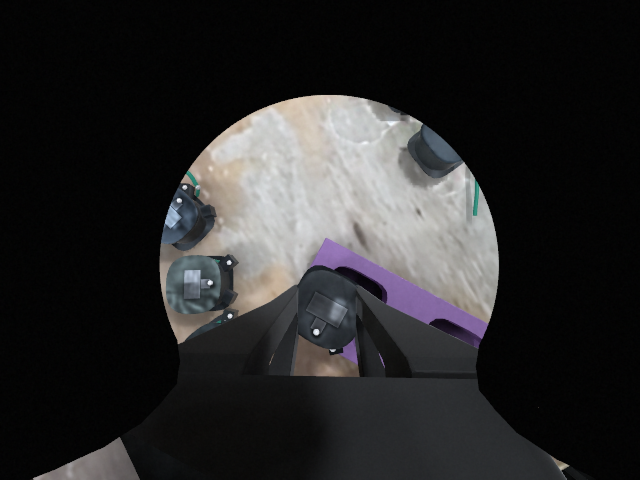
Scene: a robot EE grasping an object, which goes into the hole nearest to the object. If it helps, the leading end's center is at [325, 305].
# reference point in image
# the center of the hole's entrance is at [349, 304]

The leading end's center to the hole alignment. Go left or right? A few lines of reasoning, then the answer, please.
Leading end at [325, 305], hole at [349, 304]
Gap along the axis ≈ 12.9 mm
Pushed straight in, it lands at [325, 303]
Its miss has a component of 24.4 px left
Scale that way ≈ 1.73 px/mm
Offset = 24.4 / 1.73 = 14.1 mm
So: Right
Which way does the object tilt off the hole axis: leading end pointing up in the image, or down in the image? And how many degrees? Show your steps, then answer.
Leading end at [325, 305]
20 mm back along its center line: [325, 312]
If it were straight, that would be at [325, 310]
The difference has a component of 1.6 px down in the image
At about 2.25 px/mm, that's 1.6 / 2.25 = 0.7 mm
Its tail end leans asin(0.7 / 20) = 2° that way, so its leading end points up in the image
So: Up, 2 degrees
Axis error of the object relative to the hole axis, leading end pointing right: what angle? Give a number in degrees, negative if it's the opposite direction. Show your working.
Leading end at [325, 305]
20 mm back along its center line: [325, 312]
If it were straight, that would be at [325, 310]
The difference has a component of 0.0 px left
At about 2.19 px/mm, that's 0.0 / 2.19 = 0.0 mm
Its tail end leans asin(0.0 / 20) = 0° that way
So: 0
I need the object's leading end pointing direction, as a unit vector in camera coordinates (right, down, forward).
[0.03, 0.10, 1.00]
